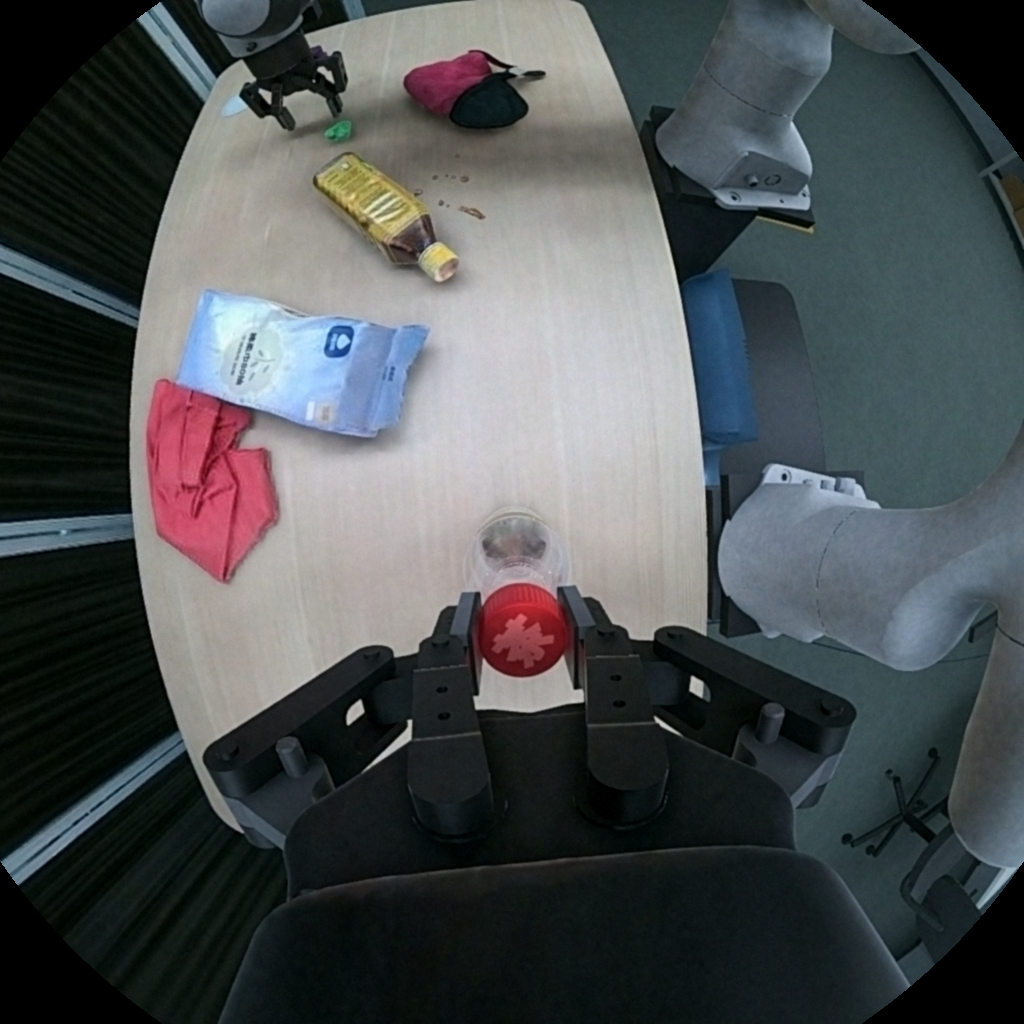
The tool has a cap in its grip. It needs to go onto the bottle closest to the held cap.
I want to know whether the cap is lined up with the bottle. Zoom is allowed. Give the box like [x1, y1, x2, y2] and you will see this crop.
[460, 530, 600, 670]
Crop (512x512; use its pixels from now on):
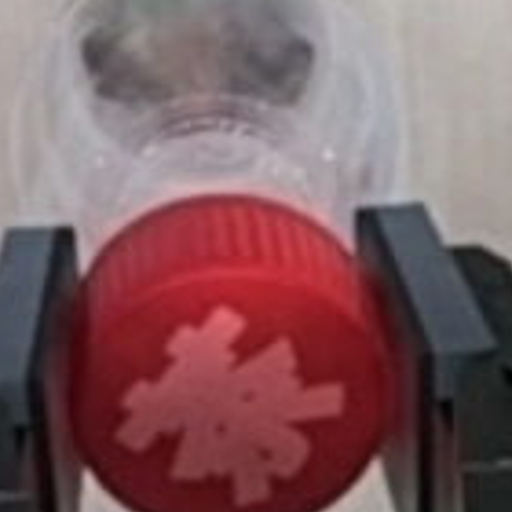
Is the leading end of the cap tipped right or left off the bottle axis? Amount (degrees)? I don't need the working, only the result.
left, 1 degree
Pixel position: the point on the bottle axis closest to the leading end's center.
(223, 331)
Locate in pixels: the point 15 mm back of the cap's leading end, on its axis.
(229, 407)
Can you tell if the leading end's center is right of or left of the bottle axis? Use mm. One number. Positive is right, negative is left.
-0.1
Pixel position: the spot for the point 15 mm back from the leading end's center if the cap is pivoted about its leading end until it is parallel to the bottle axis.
(226, 384)
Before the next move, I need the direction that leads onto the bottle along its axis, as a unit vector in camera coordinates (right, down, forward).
[0.00, -0.06, 1.00]
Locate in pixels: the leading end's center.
(222, 331)
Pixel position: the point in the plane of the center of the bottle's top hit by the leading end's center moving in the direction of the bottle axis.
(217, 259)
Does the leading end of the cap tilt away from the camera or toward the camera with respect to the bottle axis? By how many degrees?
toward, 9 degrees
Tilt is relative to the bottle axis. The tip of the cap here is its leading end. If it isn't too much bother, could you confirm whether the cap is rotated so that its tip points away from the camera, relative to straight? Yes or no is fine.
No
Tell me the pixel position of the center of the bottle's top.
(218, 258)
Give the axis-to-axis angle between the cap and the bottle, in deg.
9 degrees
